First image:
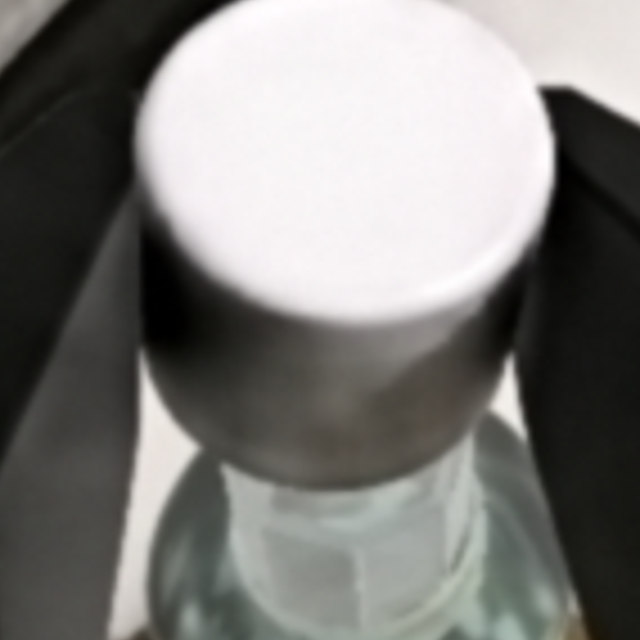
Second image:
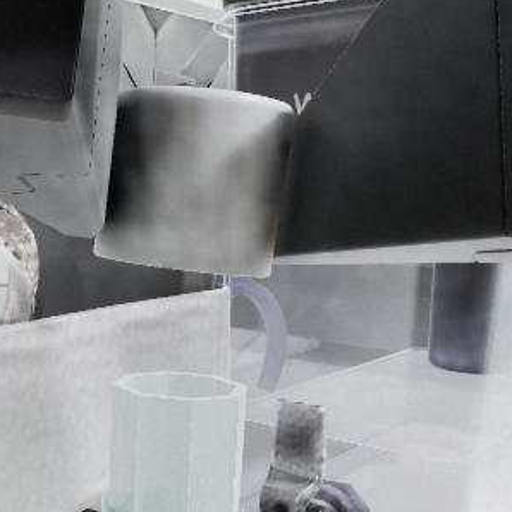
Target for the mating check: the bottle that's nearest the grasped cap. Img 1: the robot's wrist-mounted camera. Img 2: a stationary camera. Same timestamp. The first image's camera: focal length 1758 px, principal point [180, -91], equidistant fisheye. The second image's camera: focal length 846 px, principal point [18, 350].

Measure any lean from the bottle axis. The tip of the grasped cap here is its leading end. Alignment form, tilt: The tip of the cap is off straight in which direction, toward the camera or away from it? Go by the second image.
The tip is off straight by 2° toward the camera.
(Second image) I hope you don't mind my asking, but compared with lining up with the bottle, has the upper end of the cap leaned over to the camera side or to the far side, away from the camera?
Far side
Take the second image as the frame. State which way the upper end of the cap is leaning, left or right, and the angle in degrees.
Right, 6 degrees
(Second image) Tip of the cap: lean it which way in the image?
Right
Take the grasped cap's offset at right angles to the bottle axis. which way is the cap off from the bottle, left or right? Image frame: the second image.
left
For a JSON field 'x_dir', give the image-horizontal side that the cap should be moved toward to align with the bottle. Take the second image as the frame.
right
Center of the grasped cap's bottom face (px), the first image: [325, 327]
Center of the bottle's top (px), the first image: [346, 434]
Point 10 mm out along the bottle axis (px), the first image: [341, 371]
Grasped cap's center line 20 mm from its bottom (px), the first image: [345, 144]
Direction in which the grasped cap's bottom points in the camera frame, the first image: [0.01, 0.68, 0.73]
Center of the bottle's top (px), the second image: [179, 384]
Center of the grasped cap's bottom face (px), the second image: [180, 265]
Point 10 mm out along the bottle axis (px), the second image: [183, 311]
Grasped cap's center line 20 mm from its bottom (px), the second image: [203, 109]
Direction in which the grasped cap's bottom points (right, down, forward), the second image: [-0.12, 0.98, 0.17]
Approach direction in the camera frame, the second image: [-0.02, 0.98, 0.18]
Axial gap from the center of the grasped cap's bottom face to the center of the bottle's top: 16.1 mm
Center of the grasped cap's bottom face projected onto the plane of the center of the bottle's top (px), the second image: [174, 384]
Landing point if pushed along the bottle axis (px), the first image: [335, 434]
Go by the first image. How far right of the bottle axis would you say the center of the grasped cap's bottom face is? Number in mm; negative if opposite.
-0.8
